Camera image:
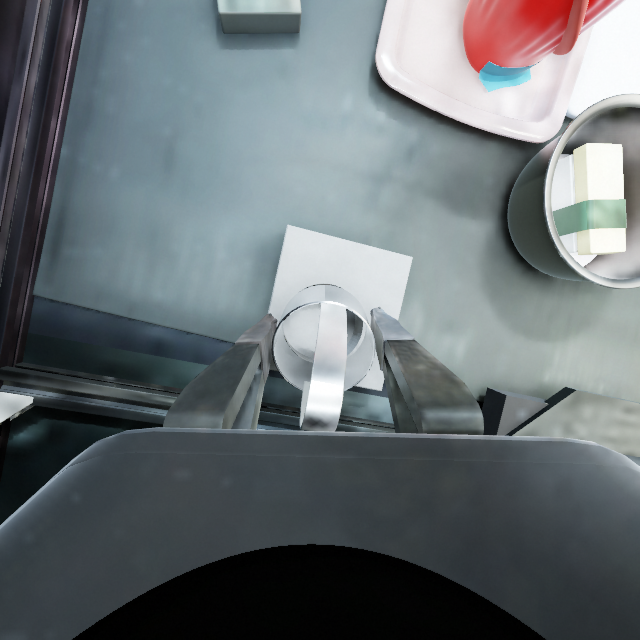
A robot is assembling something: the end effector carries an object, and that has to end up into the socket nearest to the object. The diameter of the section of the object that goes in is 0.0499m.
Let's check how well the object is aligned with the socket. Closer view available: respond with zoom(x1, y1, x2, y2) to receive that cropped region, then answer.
zoom(210, 200, 460, 450)
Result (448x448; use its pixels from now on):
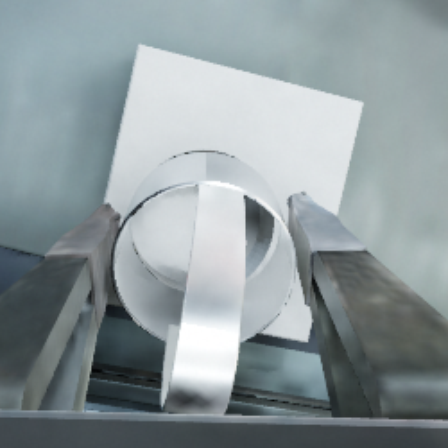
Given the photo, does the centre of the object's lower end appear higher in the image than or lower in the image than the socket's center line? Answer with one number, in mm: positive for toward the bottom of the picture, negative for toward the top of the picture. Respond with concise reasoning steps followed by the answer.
Leading end at x=204, y=227, socket at x=203, y=222
Gap along the axis ≈ 27.2 mm
Pushed straight in, it lands at x=193, y=221
Its miss has a component of 1.3 px toward the top of the picture
Scale that way ≈ 2.71 px/mm
Offset = 1.3 / 2.71 = 0.5 mm
Answer: -0.5
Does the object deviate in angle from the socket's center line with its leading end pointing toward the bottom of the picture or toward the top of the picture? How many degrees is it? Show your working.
Leading end at x=204, y=227
50 mm back along its center line: x=201, y=304
If it were straight, that would be at x=234, y=246
The difference has a component of 59.8 px toward the bottom of the picture
At about 4.16 px/mm, that's 59.8 / 4.16 = 14.4 mm
Its tail end leans asin(14.4 / 50) = 17° that way, so its leading end points toward the top of the picture
Answer: 17° up
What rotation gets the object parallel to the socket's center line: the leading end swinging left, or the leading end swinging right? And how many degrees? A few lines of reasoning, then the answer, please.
Leading end at x=204, y=227
50 mm back along its center line: x=201, y=304
If it were straight, that would be at x=234, y=246
The difference has a component of 30.8 px left
At about 4.14 px/mm, that's 30.8 / 4.14 = 7.4 mm
Its tail end leans asin(7.4 / 50) = 9° that way, so its leading end points right
Answer: 9° left
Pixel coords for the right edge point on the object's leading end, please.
x=281, y=231
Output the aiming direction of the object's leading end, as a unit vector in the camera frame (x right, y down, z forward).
[0.02, -0.35, 0.94]
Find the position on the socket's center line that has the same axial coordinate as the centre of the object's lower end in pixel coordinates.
x=216, y=229
